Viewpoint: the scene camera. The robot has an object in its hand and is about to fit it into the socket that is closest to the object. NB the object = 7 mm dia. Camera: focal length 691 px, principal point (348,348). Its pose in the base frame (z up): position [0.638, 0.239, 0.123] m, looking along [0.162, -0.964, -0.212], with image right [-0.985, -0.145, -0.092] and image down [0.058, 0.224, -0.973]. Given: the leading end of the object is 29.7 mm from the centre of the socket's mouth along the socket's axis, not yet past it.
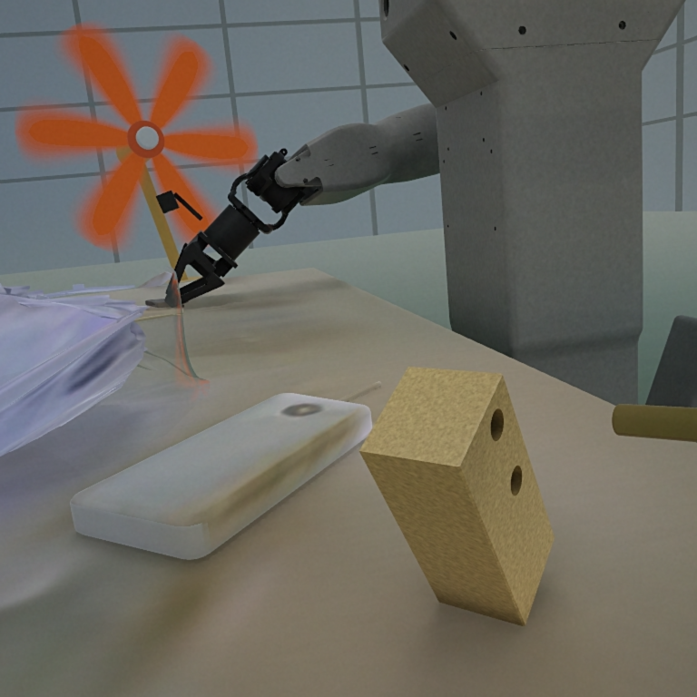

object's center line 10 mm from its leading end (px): (664,422)
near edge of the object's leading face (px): (611,418)
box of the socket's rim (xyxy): [490, 408, 503, 441]

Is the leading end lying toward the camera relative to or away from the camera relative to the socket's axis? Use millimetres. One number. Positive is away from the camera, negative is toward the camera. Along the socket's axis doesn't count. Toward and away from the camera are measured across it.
-4.4
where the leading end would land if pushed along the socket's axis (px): (492,406)
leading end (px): (618,419)

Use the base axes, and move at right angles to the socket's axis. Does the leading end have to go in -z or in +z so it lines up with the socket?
-z

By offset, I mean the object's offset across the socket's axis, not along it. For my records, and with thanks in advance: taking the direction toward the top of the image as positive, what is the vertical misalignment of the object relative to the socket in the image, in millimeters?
+4.3 mm

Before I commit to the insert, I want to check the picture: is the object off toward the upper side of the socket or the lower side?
It's off toward the upper side in the picture.

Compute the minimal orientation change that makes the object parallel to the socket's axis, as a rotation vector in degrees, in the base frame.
[-2, -5, 9]

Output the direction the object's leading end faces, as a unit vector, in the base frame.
[0.81, -0.58, -0.09]
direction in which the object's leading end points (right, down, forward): [-0.70, 0.01, 0.71]

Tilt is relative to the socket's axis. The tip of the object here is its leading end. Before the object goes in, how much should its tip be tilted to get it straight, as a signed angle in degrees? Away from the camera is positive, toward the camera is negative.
-11°

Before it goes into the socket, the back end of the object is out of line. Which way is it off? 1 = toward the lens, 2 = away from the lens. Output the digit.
1

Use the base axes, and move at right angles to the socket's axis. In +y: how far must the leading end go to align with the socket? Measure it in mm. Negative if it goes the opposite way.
-2.3
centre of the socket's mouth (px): (497,424)
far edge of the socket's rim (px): (503,425)
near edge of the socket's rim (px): (490,424)
